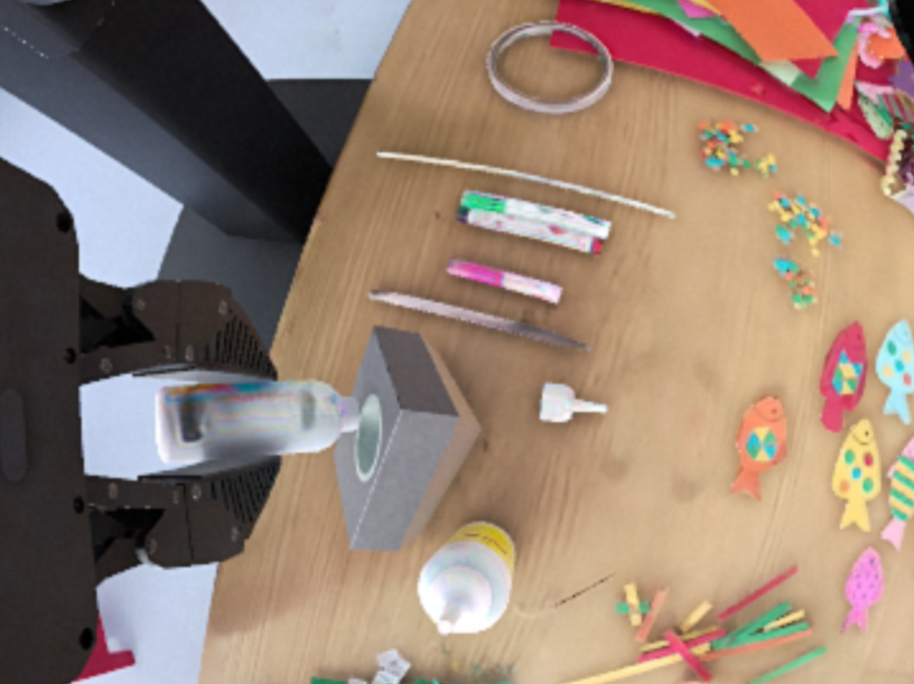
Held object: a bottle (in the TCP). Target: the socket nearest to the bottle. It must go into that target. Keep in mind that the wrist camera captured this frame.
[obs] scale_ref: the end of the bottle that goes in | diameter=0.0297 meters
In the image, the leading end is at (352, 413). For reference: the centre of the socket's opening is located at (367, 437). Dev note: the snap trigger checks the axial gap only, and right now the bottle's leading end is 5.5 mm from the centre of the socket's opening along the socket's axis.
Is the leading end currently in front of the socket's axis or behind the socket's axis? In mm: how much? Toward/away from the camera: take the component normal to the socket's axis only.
Can't tell exactly from this view: somewhere between 5.0 mm behind and 22.0 mm behind. I'd look again from closer, or from another side.

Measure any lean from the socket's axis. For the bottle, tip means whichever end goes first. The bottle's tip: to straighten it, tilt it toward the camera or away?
Toward, by 11.0°.

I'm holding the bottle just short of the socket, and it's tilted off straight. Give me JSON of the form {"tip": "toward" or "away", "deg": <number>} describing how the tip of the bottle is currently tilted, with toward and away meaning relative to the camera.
{"tip": "away", "deg": 11.0}

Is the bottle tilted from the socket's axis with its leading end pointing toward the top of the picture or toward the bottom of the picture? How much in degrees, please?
9.0° up

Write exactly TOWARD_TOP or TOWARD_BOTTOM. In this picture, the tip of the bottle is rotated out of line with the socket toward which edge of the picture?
TOWARD_TOP

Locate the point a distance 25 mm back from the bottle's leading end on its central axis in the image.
(300, 416)

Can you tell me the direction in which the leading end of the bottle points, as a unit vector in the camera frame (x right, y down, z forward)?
[0.83, -0.08, 0.56]

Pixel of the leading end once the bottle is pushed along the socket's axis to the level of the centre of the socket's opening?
(363, 415)
